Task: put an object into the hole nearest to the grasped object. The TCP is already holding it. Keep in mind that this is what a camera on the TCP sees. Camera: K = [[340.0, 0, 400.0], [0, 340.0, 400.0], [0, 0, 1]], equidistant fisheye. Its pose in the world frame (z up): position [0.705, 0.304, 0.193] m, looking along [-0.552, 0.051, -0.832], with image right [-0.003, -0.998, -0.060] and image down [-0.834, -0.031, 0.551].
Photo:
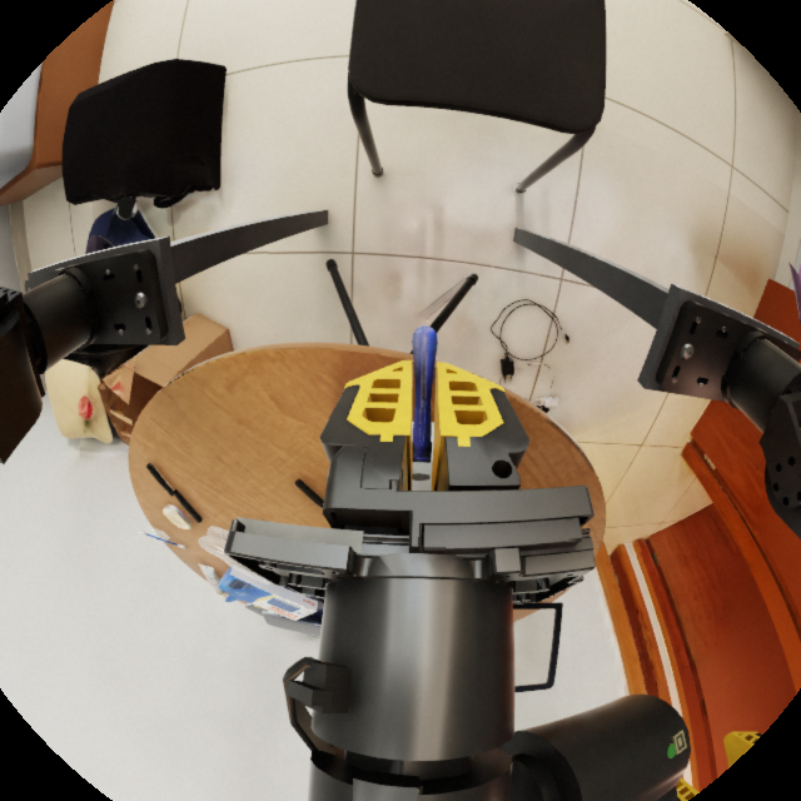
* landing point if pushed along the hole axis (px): (420, 477)
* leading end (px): (421, 460)
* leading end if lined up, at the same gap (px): (420, 460)
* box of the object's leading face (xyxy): [410, 458, 431, 462]

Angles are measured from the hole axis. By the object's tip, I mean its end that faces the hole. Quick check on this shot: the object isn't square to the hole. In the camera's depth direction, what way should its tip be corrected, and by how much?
Toward the camera, 2°

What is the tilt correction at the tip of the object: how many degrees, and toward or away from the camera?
2° toward the camera
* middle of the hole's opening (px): (419, 477)

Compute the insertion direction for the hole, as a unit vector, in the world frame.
[-1.00, 0.00, 0.00]
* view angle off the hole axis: 44°

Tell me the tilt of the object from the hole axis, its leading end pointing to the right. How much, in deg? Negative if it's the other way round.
0

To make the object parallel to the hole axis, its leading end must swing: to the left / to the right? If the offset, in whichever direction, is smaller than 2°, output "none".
none

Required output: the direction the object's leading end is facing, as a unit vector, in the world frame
[-1.00, -0.01, -0.04]
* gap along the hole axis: 13.5 mm

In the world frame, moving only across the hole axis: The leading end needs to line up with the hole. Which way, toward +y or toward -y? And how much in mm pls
+y, 0.5 mm

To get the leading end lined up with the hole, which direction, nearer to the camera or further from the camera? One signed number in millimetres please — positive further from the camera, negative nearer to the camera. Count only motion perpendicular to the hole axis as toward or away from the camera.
-0.1
